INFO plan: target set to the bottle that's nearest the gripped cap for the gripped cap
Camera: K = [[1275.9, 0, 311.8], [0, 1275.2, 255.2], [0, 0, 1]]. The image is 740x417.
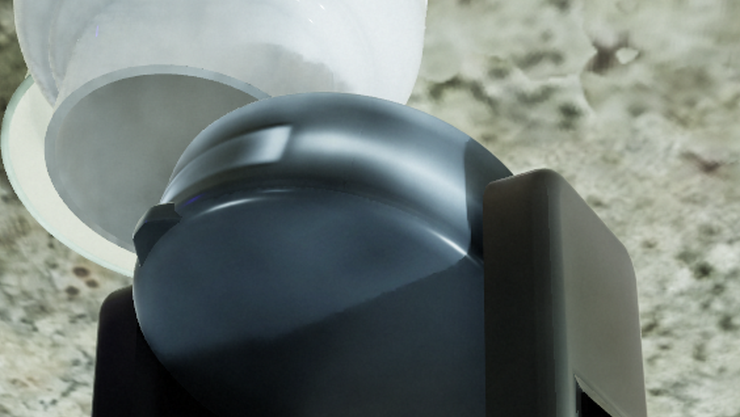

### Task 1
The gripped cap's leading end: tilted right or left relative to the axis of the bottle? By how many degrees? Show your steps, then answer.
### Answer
Leading end at (354, 243)
10 mm back along its center line: (334, 313)
If it were straight, that would be at (346, 318)
The difference has a component of 13.0 px left
At about 10.07 px/mm, that's 13.0 / 10.07 = 1.3 mm
Its rear end leans asin(1.3 / 10) = 7° that way, so its leading end points right
Final answer: 7 deg right

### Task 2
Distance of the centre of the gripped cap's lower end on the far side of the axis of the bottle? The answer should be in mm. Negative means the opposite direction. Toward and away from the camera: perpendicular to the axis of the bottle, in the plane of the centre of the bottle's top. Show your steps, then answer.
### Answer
Leading end at (354, 243), bottle at (185, 174)
Gap along the axis ≈ 9.0 mm
Pushed straight on, it lands at (360, 181)
Its miss has a component of 22.2 px to the near side
Scale that way ≈ 6.34 px/mm
Offset = 22.2 / 6.34 = 3.5 mm
Final answer: -3.5

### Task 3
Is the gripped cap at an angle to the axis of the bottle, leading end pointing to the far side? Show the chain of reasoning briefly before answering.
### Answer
Leading end at (354, 243)
10 mm back along its center line: (334, 313)
If it were straight, that would be at (346, 318)
The difference has a component of 2.4 px to the near side
At about 6.29 px/mm, that's 2.4 / 6.29 = 0.4 mm
Its rear end leans asin(0.4 / 10) = 2° that way, so its leading end points to the far side
Final answer: Yes

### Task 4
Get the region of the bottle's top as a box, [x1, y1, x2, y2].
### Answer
[45, 65, 327, 268]

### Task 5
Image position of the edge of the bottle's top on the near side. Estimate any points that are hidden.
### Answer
(195, 66)

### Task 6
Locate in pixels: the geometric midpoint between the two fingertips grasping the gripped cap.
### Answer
(355, 264)

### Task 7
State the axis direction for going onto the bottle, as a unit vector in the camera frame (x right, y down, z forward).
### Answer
[0.10, -0.75, 0.65]

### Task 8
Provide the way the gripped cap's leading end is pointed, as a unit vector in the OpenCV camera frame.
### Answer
[0.22, -0.70, 0.68]

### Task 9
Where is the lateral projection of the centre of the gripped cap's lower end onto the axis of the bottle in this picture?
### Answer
(172, 235)
